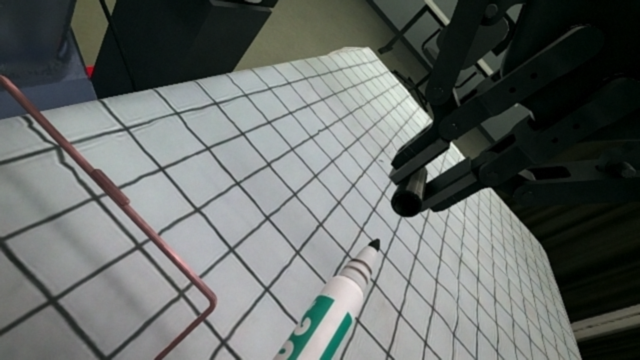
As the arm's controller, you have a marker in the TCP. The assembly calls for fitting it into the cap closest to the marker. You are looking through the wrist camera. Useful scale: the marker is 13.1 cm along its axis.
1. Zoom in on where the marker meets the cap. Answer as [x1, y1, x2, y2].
[340, 170, 450, 280]
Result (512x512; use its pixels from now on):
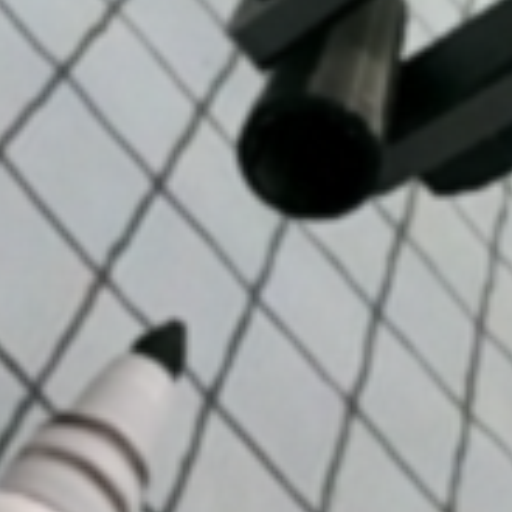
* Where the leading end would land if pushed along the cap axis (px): [238, 178]
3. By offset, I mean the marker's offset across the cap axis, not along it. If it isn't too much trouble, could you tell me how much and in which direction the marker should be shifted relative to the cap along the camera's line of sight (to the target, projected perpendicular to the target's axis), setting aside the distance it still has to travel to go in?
5.2 mm toward the camera
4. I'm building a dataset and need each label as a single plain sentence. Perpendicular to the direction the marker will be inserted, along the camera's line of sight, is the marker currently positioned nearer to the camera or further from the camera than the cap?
It is positioned further from the camera.
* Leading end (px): [179, 323]
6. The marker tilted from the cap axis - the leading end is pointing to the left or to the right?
Right
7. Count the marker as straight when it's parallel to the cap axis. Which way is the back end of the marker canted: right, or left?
It's canted left.
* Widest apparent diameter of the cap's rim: 118 px
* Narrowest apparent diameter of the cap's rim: 99 px
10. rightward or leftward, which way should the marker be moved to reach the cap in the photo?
rightward
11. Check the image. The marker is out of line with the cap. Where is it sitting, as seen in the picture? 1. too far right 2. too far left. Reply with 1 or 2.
2
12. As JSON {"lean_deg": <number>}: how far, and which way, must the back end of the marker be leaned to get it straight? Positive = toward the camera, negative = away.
{"lean_deg": 14}
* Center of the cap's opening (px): [307, 161]
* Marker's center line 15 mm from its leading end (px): [111, 431]
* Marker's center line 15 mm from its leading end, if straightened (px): [142, 415]
